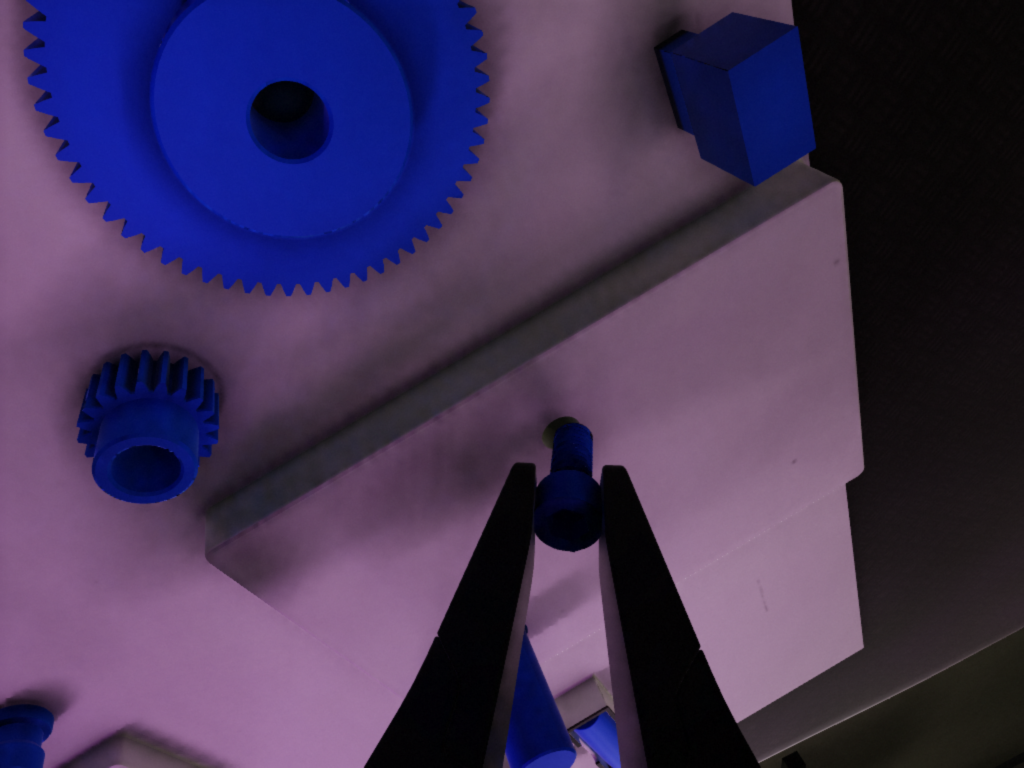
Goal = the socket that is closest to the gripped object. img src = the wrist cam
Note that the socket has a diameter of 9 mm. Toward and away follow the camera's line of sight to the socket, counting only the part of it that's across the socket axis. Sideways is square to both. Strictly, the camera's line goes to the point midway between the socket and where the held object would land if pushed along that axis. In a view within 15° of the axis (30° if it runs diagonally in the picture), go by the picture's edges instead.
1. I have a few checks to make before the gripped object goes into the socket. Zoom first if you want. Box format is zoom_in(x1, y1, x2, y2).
zoom_in(510, 360, 690, 540)
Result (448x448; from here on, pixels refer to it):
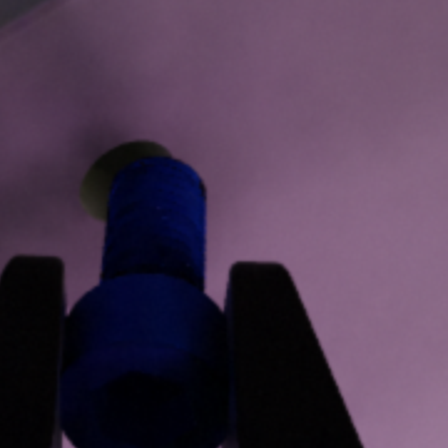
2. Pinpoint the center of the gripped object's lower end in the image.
(157, 193)
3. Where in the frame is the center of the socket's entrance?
(128, 182)
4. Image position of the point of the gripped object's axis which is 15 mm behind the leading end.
(148, 300)
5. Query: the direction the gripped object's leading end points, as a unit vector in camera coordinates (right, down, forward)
[0.13, -0.49, 0.86]
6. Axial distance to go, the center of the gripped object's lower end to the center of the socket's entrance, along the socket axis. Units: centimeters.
0.6 cm
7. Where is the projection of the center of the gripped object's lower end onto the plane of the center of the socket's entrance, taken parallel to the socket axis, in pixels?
(131, 153)
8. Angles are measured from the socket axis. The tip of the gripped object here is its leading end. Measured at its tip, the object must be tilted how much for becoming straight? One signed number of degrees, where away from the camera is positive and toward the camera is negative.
-19°
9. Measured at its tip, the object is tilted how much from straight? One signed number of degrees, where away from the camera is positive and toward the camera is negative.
+19°
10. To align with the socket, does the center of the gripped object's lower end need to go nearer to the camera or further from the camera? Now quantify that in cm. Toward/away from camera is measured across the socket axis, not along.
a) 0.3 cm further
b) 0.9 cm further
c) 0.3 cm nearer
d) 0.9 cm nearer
a
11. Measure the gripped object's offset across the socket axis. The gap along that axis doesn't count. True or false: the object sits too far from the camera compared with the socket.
False
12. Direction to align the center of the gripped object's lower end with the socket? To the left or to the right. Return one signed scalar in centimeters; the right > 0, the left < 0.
-0.2
